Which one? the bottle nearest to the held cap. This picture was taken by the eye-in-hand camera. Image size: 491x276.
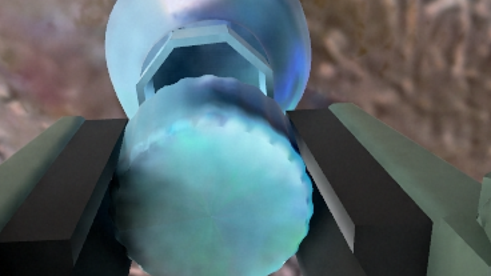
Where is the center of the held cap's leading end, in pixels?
(209, 160)
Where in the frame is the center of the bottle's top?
(207, 106)
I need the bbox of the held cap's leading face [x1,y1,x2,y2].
[120, 72, 298, 235]
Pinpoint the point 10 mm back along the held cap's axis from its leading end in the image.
(210, 186)
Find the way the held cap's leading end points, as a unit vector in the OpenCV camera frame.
[-0.02, -0.52, 0.85]
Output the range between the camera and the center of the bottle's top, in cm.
10.7 cm
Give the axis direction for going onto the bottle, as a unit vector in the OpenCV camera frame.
[0.00, -0.42, 0.91]
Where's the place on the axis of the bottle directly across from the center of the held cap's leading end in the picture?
(207, 115)
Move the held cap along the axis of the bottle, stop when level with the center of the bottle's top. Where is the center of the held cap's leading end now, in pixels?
(209, 150)
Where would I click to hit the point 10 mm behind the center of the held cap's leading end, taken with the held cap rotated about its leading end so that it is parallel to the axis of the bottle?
(209, 180)
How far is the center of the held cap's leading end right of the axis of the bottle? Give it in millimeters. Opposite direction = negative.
0.4
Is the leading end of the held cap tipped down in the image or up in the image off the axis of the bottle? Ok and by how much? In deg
7° up
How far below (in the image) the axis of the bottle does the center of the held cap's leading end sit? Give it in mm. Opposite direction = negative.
8.3
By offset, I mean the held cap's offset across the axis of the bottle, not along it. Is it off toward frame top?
No
